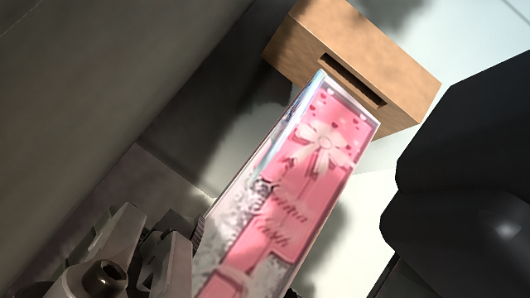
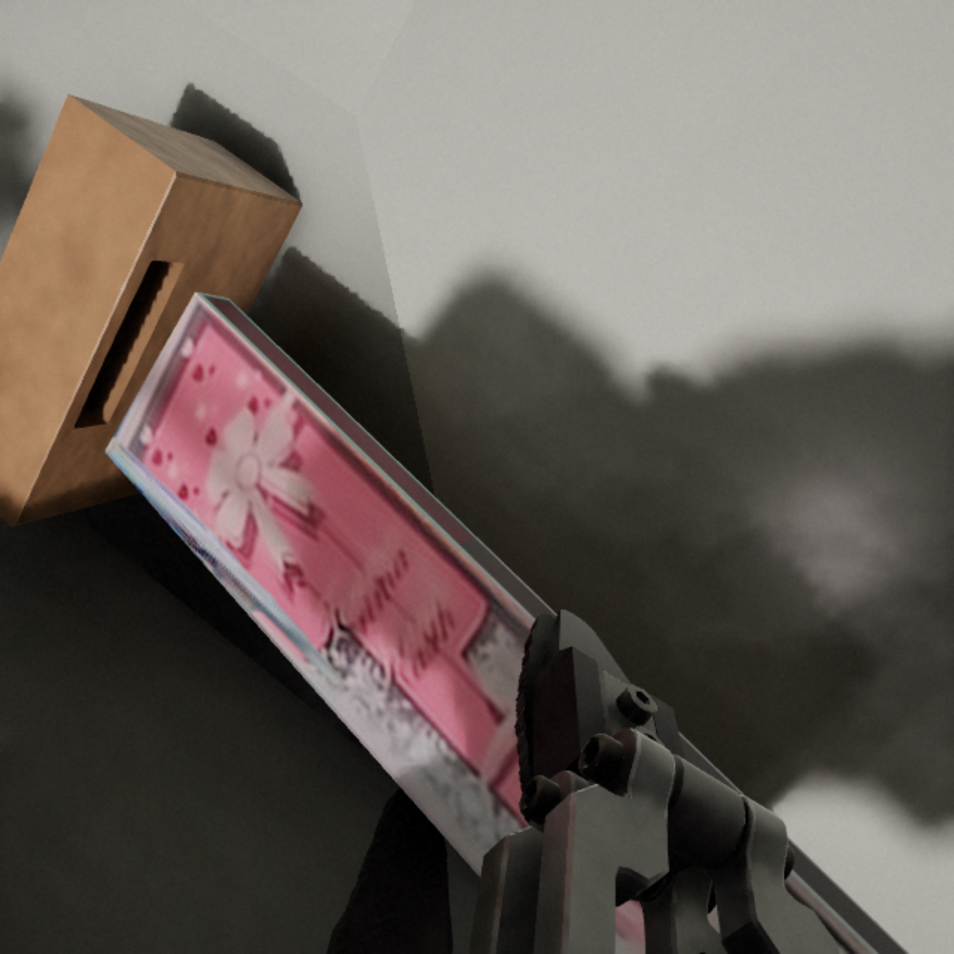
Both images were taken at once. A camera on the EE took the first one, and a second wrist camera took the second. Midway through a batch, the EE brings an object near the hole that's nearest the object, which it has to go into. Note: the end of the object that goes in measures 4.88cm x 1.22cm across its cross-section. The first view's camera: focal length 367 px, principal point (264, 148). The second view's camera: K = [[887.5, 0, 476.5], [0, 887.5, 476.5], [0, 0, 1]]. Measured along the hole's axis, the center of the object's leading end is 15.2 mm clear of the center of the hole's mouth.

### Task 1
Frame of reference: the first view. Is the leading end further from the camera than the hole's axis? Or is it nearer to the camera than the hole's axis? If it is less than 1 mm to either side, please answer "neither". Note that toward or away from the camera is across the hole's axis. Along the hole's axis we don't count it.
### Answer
Nearer

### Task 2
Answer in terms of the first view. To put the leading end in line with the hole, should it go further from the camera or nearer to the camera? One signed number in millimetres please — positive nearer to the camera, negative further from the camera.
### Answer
-3.4

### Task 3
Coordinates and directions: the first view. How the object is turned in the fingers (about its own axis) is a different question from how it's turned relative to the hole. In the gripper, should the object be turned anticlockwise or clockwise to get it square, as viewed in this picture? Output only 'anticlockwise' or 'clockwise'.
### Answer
anticlockwise

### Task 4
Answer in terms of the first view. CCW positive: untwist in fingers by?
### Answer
+2°

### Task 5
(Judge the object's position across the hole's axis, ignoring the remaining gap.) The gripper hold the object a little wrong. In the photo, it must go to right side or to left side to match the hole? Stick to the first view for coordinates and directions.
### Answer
Left side

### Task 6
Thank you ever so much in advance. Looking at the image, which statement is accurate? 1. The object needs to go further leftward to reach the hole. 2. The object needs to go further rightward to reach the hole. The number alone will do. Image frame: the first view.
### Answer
1

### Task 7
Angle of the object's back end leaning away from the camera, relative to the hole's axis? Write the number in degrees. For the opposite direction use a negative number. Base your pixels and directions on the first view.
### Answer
-11

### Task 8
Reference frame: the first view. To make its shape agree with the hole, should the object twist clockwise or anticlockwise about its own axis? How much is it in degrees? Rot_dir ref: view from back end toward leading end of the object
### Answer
1° anticlockwise

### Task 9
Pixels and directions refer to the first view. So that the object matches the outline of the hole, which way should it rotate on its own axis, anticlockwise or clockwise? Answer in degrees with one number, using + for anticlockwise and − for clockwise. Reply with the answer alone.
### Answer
1
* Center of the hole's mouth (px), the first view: (351, 82)
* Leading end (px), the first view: (345, 99)
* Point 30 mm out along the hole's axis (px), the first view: (328, 118)
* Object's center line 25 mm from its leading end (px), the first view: (327, 127)
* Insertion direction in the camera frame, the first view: [0.54, -0.77, 0.33]
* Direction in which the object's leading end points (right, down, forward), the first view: [0.53, -0.69, 0.49]
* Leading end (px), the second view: (165, 375)
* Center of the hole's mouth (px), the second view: (128, 346)
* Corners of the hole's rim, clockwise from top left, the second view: (150, 259), (185, 263), (108, 423), (72, 429)
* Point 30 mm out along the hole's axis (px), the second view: (215, 414)
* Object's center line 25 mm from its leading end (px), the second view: (226, 439)
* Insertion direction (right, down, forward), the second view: [-0.79, -0.59, 0.17]
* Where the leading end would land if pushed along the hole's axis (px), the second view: (120, 340)
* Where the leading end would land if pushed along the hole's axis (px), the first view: (357, 81)

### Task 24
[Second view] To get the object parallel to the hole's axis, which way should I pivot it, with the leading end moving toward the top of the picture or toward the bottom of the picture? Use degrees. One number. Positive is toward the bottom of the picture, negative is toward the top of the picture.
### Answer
7
